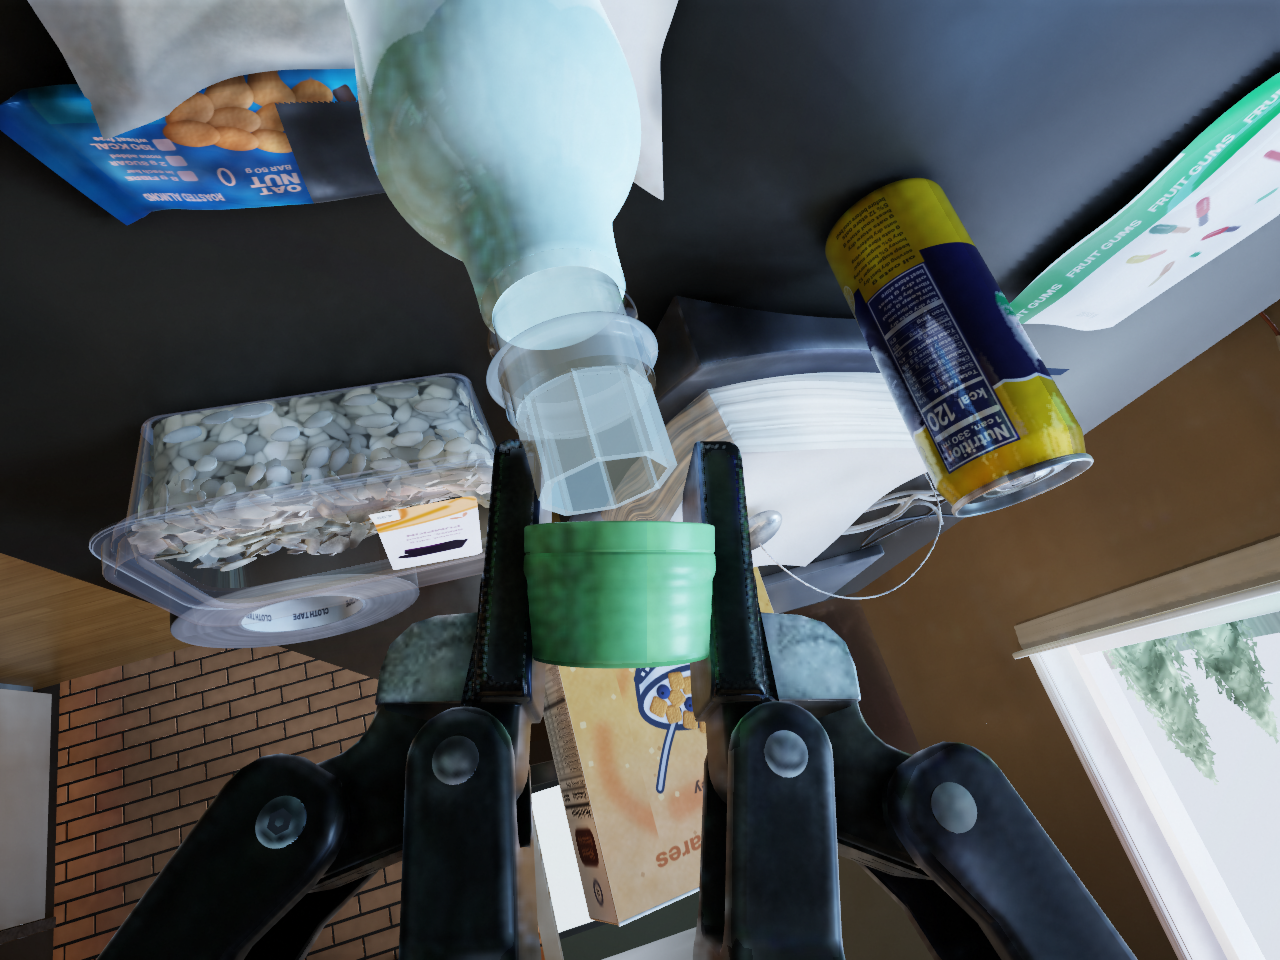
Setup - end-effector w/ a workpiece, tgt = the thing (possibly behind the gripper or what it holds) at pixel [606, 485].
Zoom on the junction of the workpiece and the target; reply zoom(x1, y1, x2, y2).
zoom(400, 350, 780, 730)
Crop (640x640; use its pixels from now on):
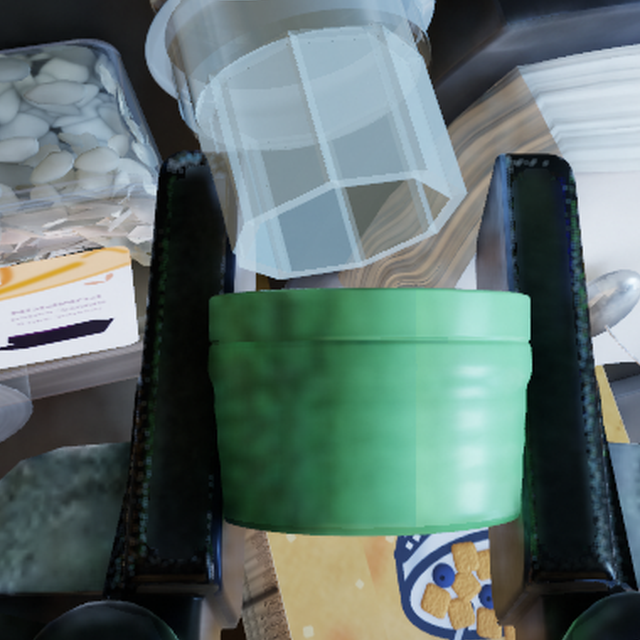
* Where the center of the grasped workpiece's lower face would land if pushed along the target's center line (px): [349, 225]
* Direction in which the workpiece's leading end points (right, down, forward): [-0.01, -0.99, 0.13]
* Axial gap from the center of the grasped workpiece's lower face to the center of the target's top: 6.6 mm
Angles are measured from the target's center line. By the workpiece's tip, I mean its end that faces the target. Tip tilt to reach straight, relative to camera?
14° away from the camera.
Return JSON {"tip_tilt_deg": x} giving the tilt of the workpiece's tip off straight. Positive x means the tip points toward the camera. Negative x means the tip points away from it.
{"tip_tilt_deg": 14}
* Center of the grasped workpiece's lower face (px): [370, 297]
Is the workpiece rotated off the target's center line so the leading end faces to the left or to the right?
Right
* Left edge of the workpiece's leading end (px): [211, 298]
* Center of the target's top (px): [348, 228]
